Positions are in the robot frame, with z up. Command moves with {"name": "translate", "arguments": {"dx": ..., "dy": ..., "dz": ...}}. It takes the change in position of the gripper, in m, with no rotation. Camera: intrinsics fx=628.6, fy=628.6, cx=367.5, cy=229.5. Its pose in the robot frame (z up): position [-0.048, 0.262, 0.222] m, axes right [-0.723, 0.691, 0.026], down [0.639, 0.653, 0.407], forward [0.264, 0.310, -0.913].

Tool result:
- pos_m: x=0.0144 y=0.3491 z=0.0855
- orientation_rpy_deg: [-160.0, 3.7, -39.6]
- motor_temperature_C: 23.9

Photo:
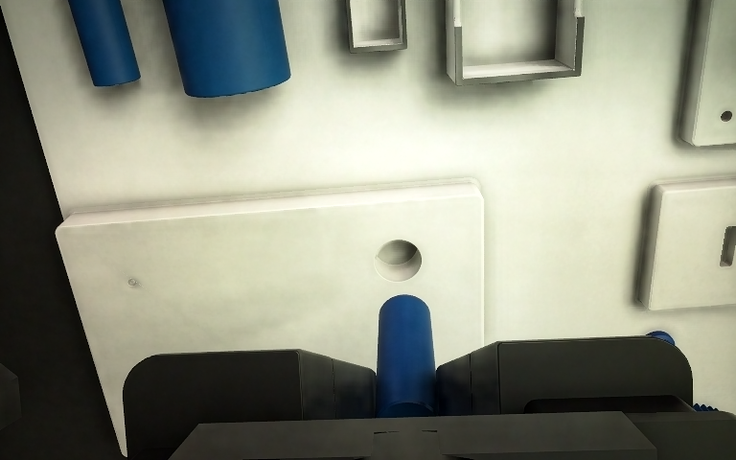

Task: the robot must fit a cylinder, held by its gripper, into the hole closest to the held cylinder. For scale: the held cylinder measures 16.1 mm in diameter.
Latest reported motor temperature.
23.9 C
